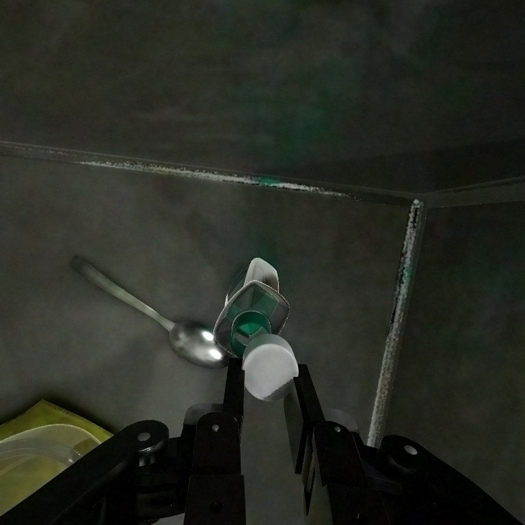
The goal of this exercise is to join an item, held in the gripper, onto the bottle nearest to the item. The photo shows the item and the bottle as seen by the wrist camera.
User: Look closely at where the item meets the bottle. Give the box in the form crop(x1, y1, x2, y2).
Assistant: crop(220, 300, 340, 420)
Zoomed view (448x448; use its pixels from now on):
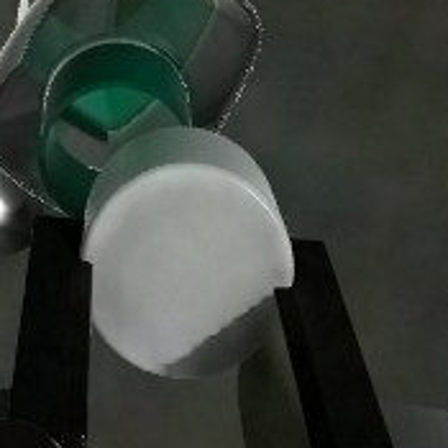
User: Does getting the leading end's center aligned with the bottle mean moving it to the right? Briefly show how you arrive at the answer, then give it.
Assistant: Leading end at (180, 222), bottle at (117, 156)
Gap along the axis ≈ 8.4 mm
Pushed straight on, it lands at (177, 192)
Its miss has a component of 58.6 px to the right
Scale that way ≈ 7.8 px/mm
Offset = 58.6 / 7.8 = 7.5 mm
Answer: No
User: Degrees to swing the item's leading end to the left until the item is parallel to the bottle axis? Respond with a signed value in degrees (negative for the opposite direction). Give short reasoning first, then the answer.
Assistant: Leading end at (180, 222)
10 mm back along its center line: (183, 248)
If it were straight, that would be at (185, 262)
The difference has a component of 0.8 px to the left
At about 8.82 px/mm, that's 0.8 / 8.82 = 0.1 mm
Its tail end leans asin(0.1 / 10) = 1° that way, so its leading end points to the right
Answer: +1
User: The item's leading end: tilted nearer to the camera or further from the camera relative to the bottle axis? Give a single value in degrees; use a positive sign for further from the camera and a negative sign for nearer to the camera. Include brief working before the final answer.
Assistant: If it were straight, the item would be seen about 26° from end-on
It's seen about 16° from end-on
Its tail end leans 26 - 16 = 10° nearer to the camera, so its leading end points further from the camera
Answer: +10
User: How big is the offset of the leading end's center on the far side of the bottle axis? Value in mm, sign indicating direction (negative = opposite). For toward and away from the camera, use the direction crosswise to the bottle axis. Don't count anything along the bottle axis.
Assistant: +5.3
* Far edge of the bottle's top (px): (121, 230)
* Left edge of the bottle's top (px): (37, 160)
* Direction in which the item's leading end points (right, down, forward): [-0.01, 0.01, 1.00]
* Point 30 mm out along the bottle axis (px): (116, 273)
